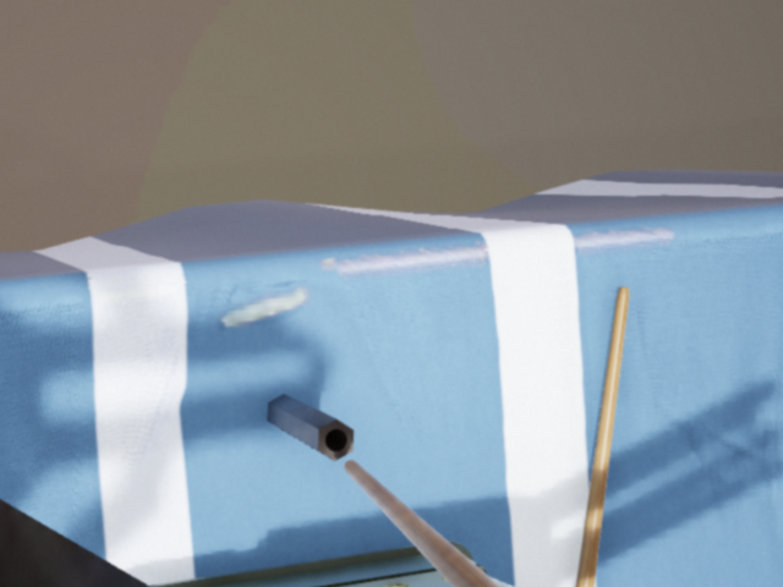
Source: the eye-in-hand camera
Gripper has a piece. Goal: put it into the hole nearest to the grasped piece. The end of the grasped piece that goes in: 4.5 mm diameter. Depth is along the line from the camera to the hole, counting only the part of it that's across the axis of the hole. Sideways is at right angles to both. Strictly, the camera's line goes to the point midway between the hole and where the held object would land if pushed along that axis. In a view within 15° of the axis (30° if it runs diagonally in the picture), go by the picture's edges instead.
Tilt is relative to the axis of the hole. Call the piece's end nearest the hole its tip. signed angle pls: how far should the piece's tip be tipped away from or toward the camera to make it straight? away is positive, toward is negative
-5°

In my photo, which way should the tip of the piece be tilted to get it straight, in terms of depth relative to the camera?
Toward the camera

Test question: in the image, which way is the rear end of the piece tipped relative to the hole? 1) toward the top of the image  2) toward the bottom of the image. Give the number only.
2

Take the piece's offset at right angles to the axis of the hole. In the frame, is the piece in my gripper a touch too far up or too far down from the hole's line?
down

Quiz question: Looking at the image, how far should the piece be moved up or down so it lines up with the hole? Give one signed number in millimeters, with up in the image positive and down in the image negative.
+4 mm
